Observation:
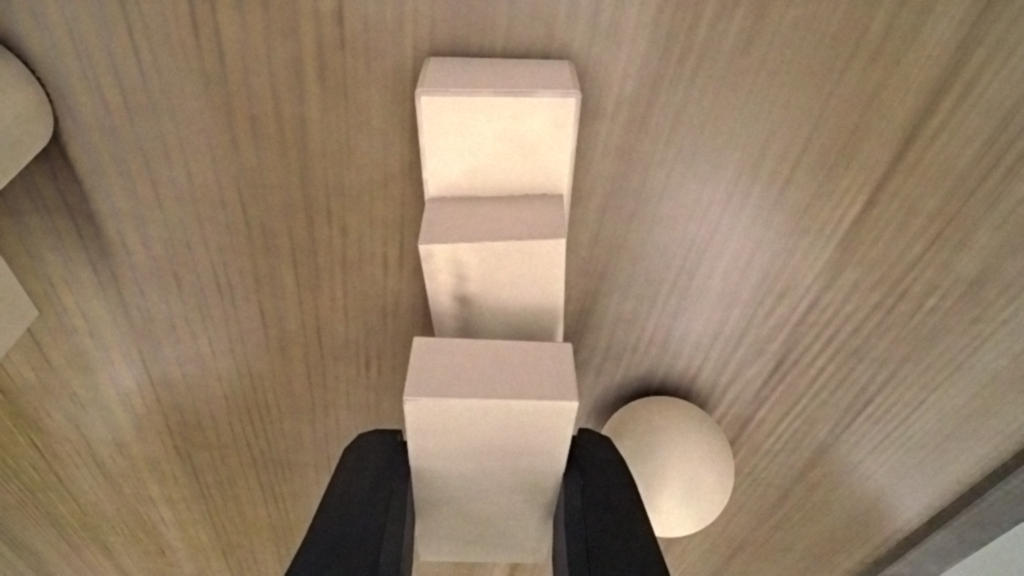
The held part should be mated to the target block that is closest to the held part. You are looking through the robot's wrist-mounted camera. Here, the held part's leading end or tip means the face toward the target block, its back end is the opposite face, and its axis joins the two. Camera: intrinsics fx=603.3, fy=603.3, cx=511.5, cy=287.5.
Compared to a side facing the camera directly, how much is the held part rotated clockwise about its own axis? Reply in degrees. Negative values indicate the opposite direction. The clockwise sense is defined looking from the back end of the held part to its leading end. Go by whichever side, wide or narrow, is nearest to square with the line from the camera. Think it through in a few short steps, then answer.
Across its leading end, its midline runs from (420, 434) to (555, 437)
Square to the camera, that would run from (420, 435) to (555, 436)
So it's rolled about 1° clockwise
=> +1
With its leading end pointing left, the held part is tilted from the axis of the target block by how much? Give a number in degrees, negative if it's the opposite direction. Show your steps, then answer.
Leading end at (487, 435)
10 mm back along its center line: (487, 476)
If it were straight, that would be at (487, 477)
The difference has a component of 0.5 px left
At about 4.84 px/mm, that's 0.5 / 4.84 = 0.1 mm
Its back end leans asin(0.1 / 10) = 1° that way, so its leading end points right
=> -1
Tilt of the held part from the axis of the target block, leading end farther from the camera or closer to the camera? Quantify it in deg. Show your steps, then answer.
Leading end at (487, 435)
10 mm back along its center line: (487, 476)
If it were straight, that would be at (487, 477)
The difference has a component of 1.0 px closer to the camera
At about 2.46 px/mm, that's 1.0 / 2.46 = 0.4 mm
Its back end leans asin(0.4 / 10) = 2° that way, so its leading end points farther from the camera
=> farther, 2°
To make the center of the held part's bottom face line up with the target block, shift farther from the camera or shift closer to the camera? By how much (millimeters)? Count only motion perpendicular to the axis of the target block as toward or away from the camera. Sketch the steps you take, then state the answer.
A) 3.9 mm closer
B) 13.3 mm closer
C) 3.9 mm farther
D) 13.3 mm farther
Leading end at (487, 435), target block at (499, 347)
Gap along the axis ≈ 13.9 mm
Pushed straight on, it lands at (488, 384)
Its miss has a component of 37.0 px farther from the camera
Scale that way ≈ 2.78 px/mm
Offset = 37.0 / 2.78 = 13.3 mm
=> B
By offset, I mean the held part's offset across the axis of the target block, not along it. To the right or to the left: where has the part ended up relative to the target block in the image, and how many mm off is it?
To the left, 2.7 mm
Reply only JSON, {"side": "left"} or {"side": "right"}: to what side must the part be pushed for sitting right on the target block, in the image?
{"side": "right"}
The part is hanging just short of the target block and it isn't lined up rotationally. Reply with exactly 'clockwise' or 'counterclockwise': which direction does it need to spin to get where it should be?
counterclockwise
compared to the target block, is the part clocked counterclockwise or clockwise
clockwise
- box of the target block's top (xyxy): [414, 236, 567, 427]
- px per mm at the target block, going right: 4.5
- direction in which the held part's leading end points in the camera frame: [-0.01, -0.66, 0.75]
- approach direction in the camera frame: [-0.02, -0.69, 0.72]
